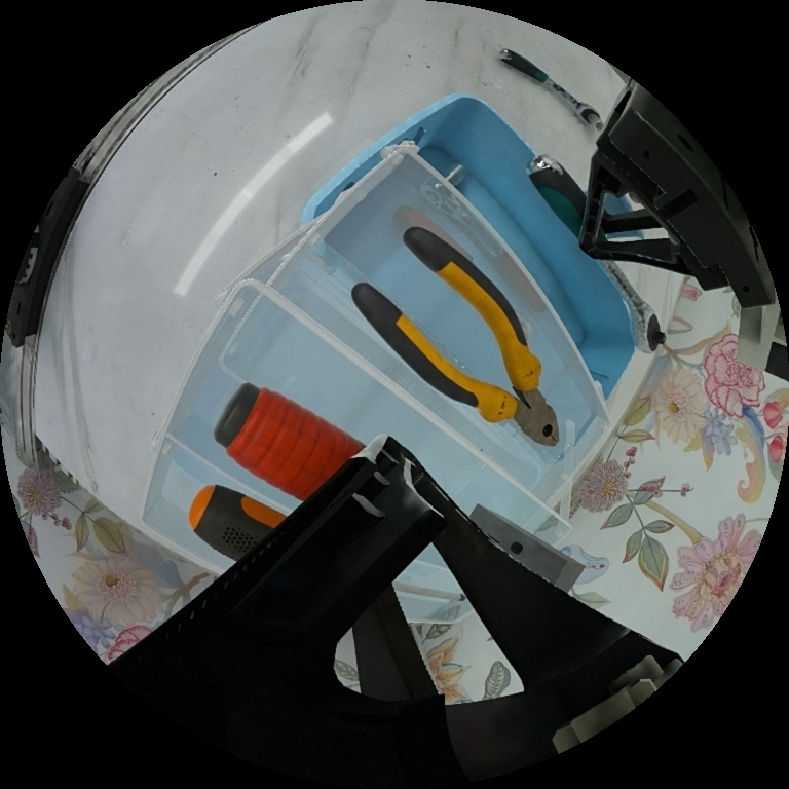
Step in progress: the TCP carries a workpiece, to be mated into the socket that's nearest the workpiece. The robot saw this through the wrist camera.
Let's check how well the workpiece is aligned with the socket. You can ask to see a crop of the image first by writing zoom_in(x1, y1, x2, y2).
zoom_in(440, 490, 550, 600)
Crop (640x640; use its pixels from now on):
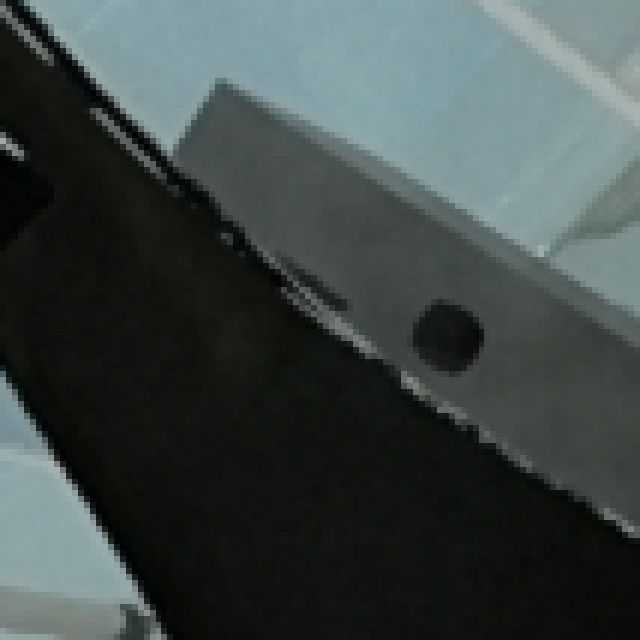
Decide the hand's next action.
Swing the workpiece's tail end 10.7° farther from the camera, pivoting on its leading end. Shift the workpiece 9 mm closer to the camera. Then guide it straight in.
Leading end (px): (333, 296)
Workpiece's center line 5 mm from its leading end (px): (311, 288)
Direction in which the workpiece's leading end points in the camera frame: [0.65, 0.54, 0.53]
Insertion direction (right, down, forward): [0.75, 0.54, 0.38]
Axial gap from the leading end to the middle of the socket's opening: 5 mm
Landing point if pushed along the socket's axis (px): (361, 306)
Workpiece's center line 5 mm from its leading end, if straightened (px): (302, 285)
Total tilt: 10.7°
